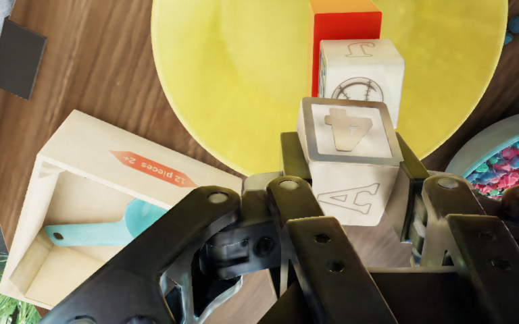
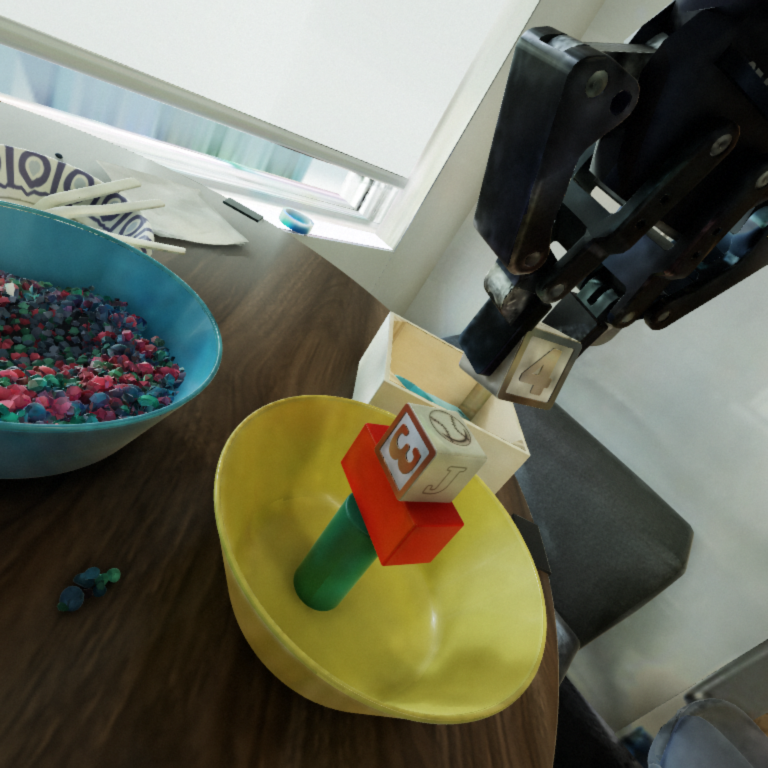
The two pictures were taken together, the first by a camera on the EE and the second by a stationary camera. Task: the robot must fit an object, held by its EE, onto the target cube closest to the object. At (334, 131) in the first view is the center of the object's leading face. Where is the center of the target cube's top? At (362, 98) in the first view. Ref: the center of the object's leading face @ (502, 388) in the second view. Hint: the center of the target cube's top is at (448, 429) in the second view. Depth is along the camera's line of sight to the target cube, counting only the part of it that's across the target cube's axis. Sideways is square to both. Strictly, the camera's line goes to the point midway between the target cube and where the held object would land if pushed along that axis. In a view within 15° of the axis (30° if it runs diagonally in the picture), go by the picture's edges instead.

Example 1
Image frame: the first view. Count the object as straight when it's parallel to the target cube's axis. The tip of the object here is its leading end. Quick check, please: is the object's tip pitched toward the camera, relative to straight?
Yes
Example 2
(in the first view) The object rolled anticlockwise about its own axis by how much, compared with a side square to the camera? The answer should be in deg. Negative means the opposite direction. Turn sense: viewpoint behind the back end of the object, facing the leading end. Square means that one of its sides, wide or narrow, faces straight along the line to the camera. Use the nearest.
-19.8
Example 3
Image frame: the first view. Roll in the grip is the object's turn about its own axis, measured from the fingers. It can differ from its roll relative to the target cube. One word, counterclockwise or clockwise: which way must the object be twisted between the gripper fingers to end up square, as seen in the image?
counterclockwise
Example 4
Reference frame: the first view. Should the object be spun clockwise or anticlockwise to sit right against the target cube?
anticlockwise
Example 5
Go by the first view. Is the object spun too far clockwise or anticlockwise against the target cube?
clockwise
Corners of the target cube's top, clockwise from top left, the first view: (326, 63), (406, 61), (397, 130), (323, 131)
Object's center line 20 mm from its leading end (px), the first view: (342, 172)
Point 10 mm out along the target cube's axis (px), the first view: (367, 108)
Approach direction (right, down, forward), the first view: [0.03, -0.52, 0.85]
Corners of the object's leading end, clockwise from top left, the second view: (456, 367), (507, 380), (549, 411), (495, 399)
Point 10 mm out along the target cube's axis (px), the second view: (461, 412)
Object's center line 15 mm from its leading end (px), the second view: (517, 356)
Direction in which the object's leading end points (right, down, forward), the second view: [-0.36, 0.88, 0.30]
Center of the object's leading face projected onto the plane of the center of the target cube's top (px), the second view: (468, 429)
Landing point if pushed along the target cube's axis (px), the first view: (328, 103)
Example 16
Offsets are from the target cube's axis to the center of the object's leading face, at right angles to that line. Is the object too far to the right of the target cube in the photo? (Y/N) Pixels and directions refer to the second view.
Y
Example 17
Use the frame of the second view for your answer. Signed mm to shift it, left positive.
6.7 mm
